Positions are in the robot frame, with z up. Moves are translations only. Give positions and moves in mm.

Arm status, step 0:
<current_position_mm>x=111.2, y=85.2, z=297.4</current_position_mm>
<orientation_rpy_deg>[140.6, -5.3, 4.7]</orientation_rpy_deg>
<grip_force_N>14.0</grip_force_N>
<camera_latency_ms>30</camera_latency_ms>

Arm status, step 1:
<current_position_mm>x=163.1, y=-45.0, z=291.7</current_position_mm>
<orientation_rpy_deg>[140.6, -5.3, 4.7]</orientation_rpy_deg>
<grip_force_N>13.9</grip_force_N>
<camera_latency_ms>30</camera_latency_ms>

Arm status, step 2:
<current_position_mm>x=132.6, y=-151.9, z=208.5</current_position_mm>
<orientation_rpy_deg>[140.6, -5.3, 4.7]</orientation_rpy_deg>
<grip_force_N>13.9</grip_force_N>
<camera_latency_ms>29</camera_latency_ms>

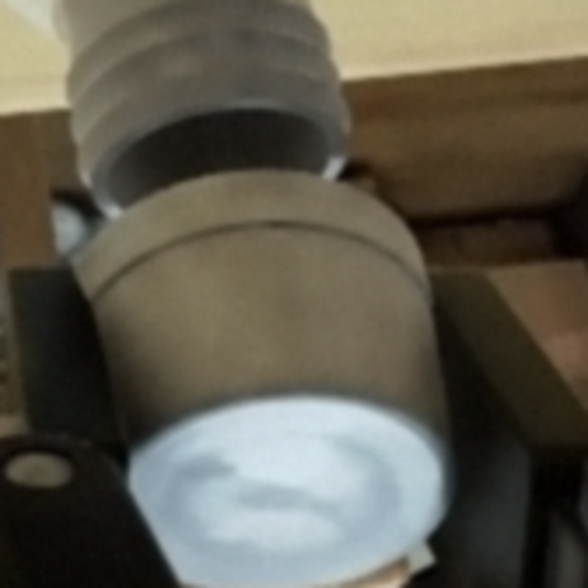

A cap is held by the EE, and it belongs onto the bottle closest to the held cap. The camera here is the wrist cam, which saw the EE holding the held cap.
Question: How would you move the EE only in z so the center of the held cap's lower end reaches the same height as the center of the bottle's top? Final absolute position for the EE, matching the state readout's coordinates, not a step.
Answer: x=132.6, y=-151.9, z=195.6

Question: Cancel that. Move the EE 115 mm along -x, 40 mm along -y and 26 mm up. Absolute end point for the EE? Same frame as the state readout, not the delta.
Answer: x=17.6, y=-191.9, z=234.5

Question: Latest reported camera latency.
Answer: 29 ms
